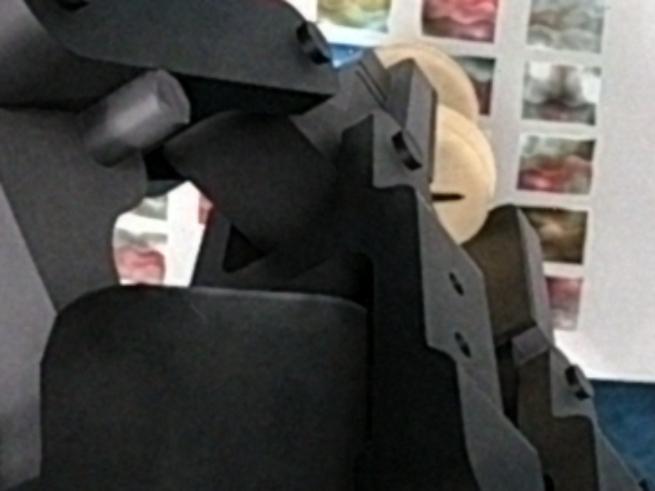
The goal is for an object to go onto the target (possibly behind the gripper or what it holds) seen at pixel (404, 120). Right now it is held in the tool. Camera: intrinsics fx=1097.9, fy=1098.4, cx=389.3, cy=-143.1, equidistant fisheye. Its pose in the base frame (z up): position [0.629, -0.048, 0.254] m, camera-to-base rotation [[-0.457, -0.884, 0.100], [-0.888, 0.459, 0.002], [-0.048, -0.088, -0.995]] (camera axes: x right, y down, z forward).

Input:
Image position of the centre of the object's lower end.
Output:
[419, 164]
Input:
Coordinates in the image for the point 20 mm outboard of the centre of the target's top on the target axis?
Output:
[399, 140]
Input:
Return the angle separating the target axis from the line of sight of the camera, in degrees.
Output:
9
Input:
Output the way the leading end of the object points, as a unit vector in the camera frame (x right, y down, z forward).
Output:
[0.21, -0.24, 0.95]
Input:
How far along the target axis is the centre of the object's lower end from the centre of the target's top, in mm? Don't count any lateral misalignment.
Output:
Unclear from nearly end-on: probably 0 to 12 mm. A side view would settle it.
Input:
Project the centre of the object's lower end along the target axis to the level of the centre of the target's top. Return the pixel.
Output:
[420, 157]
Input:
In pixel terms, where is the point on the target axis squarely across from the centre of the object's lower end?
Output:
[402, 126]
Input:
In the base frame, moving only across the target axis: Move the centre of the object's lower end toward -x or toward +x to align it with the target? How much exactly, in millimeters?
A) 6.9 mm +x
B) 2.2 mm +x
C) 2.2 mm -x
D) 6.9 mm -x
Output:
A
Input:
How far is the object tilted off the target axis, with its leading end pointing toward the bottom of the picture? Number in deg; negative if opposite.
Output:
-19
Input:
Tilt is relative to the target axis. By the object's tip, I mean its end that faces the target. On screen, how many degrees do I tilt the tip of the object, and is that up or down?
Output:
19°, down
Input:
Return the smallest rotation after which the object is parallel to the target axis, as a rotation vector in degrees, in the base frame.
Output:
[17, 12, 0]
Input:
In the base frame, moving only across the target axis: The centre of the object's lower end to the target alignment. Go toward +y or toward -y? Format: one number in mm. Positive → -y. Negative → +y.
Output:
+0.5
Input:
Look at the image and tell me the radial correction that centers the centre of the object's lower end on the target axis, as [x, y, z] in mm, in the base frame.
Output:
[6.9, -0.5, 0.0]
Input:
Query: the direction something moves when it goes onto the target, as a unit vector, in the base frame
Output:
[0.00, 0.00, -1.00]
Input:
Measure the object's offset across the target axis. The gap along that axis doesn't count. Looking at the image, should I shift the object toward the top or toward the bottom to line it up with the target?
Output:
Shift it toward the top of the image.
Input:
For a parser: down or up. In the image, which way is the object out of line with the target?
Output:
down
